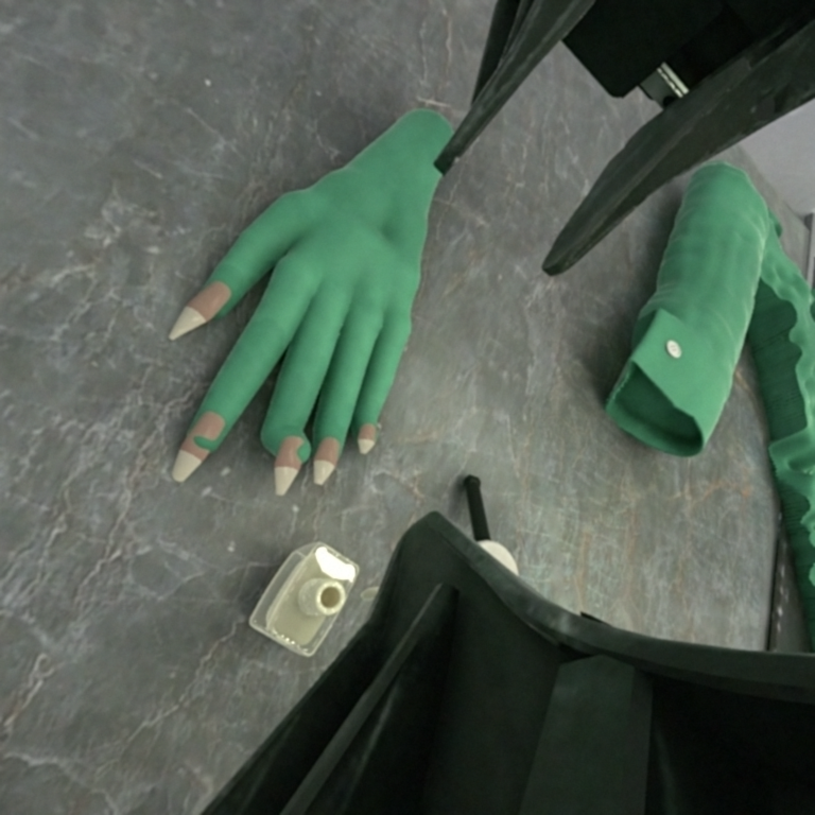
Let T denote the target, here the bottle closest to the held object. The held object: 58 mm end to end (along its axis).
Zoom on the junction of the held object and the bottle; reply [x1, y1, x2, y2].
[290, 530, 400, 640]
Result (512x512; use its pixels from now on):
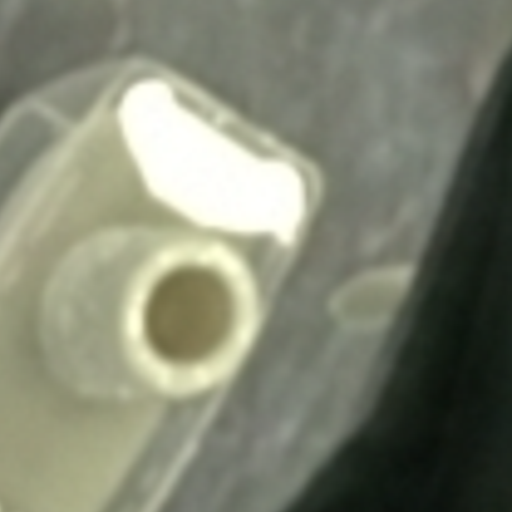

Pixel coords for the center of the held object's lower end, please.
(346, 302)

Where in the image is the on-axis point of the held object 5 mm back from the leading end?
(385, 297)

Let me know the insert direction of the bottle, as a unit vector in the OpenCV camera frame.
[-0.50, 0.29, 0.81]

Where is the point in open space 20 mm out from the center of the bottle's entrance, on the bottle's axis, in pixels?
(307, 313)

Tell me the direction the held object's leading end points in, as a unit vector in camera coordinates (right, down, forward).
[-0.55, 0.34, 0.77]

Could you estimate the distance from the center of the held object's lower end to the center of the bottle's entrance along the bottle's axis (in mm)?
22

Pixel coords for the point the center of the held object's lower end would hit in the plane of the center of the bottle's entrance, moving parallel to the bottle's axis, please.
(212, 304)

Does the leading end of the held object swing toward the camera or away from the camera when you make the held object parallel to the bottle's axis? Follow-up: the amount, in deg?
3 deg away

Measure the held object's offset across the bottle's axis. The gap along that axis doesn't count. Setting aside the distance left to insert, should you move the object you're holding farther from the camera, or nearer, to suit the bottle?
Nearer

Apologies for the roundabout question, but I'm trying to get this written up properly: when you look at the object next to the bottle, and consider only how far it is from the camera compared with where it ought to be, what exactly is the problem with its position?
It's too far from the camera
